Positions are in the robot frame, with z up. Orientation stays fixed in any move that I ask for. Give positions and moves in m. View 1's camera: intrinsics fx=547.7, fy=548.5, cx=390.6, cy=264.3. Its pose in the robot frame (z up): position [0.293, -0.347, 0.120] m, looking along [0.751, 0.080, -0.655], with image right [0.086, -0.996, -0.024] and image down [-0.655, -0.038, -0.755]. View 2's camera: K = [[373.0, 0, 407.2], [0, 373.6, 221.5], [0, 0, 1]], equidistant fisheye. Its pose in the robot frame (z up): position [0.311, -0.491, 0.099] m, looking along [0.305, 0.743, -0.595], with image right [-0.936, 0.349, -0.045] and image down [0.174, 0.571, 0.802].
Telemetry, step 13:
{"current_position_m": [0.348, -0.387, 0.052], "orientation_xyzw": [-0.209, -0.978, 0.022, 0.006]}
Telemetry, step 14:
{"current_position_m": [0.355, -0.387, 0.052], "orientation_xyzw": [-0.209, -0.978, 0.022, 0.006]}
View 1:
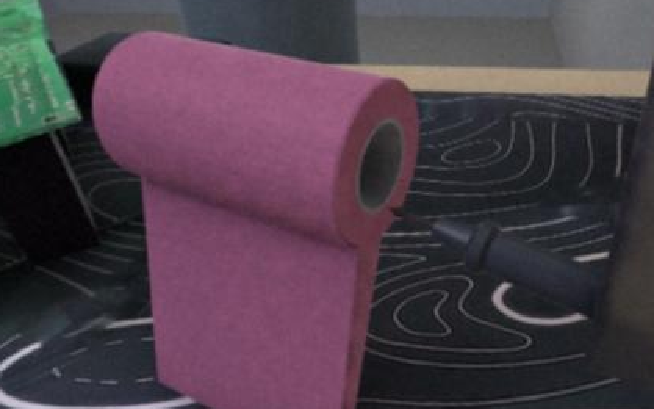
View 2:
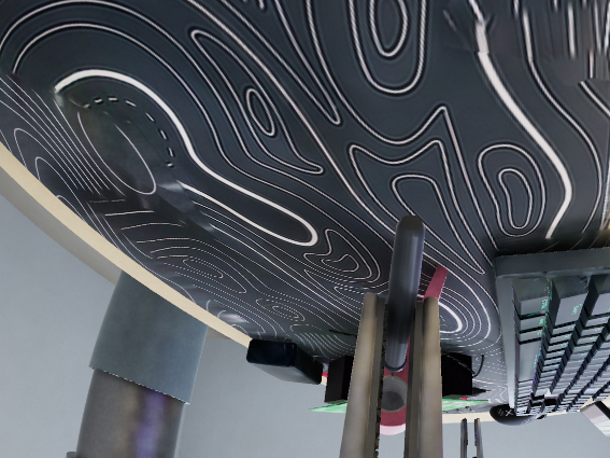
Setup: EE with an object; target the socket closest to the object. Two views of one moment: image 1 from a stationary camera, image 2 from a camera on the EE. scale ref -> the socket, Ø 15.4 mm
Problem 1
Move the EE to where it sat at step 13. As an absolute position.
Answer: [0.348, -0.387, 0.052]
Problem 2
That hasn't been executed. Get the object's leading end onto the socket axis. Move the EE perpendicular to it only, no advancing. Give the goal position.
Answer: [0.355, -0.387, 0.060]
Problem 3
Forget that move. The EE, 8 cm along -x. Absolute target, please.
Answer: [0.275, -0.387, 0.052]
